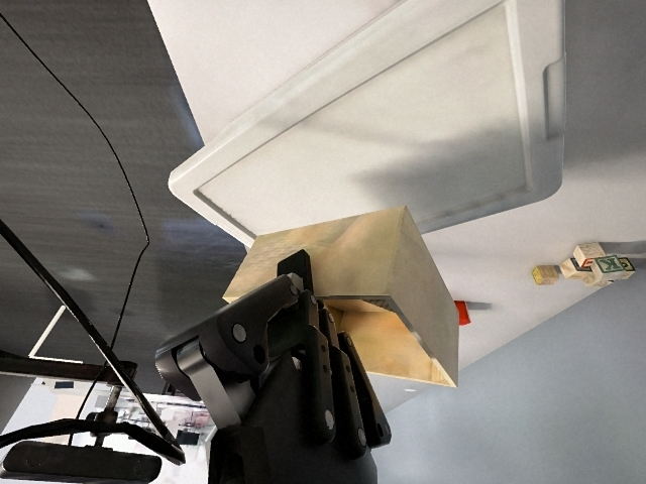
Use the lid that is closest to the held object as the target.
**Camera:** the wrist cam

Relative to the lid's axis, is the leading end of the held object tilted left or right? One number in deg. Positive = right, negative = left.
13

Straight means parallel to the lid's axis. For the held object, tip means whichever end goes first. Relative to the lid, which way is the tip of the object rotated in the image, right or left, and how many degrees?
Right, 13 degrees

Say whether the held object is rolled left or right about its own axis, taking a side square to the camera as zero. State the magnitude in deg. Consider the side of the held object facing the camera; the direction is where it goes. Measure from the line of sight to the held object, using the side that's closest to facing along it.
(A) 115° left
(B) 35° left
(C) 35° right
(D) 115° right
B

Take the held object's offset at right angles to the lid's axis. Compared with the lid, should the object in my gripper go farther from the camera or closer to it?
It should go closer to the camera.

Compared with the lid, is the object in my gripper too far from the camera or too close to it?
It's too far from the camera.

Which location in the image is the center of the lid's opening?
(350, 188)

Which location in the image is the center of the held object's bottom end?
(358, 274)

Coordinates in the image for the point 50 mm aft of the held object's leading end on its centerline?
(343, 329)

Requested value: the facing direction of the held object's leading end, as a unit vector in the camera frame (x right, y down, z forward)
[0.30, -0.77, 0.57]

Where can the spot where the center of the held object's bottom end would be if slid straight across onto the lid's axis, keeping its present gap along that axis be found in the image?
(348, 258)

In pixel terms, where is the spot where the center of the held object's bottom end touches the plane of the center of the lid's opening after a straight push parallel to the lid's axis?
(358, 206)

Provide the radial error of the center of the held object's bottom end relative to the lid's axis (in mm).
26 mm
